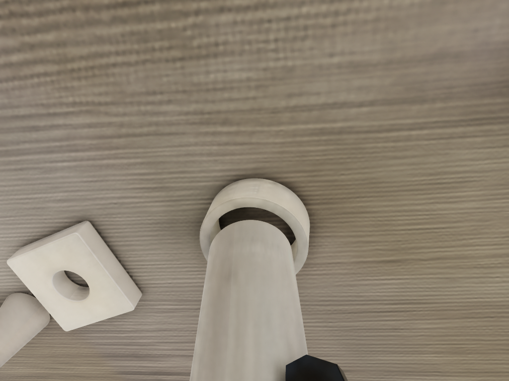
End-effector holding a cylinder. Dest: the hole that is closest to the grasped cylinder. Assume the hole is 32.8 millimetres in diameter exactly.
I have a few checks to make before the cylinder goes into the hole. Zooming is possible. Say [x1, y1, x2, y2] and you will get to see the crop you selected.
[100, 91, 390, 381]
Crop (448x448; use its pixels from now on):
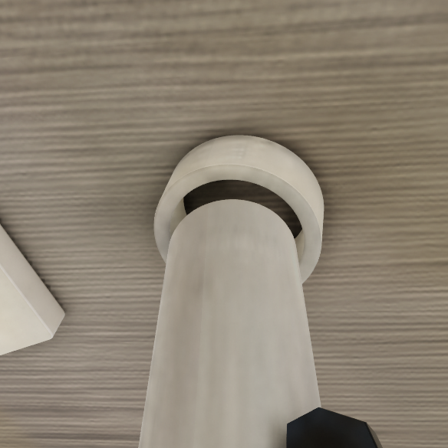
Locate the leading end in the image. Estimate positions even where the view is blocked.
x=232, y=252
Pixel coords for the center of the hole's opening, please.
x=235, y=239
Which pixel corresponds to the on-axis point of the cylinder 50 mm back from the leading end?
x=233, y=428
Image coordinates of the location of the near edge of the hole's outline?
x=250, y=182
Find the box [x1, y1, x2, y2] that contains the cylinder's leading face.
[168, 197, 296, 303]
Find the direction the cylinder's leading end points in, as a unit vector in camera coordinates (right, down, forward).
[-0.01, -0.44, 0.90]
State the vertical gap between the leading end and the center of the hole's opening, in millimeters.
7 mm
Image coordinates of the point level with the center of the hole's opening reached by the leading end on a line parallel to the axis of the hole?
x=237, y=234
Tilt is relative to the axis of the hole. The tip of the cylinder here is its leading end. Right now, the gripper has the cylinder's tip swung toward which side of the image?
Left
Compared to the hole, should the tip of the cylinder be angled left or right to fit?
Right.
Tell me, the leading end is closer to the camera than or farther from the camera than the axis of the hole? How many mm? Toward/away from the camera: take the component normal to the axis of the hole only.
Closer, 2 mm
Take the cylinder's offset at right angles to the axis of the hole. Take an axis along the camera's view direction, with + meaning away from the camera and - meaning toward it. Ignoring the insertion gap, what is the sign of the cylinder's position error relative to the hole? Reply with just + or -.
-
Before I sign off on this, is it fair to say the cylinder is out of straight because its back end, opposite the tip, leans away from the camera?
No
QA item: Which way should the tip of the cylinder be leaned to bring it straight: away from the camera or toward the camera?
The tip should be leaned 4° toward the camera.
